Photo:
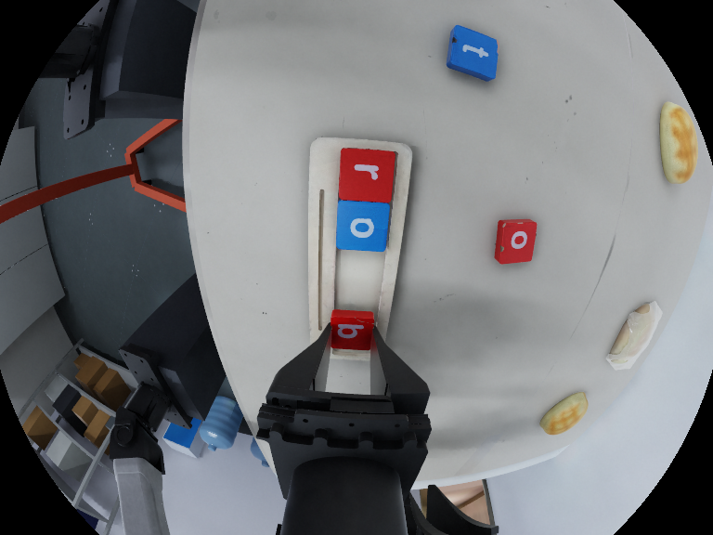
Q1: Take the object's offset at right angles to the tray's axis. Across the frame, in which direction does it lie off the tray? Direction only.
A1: left
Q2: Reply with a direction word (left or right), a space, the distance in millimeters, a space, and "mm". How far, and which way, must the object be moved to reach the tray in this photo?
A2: right 2.7 mm
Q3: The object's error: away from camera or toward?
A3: Away from the camera.
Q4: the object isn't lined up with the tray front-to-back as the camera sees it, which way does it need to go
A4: forward, toward the camera
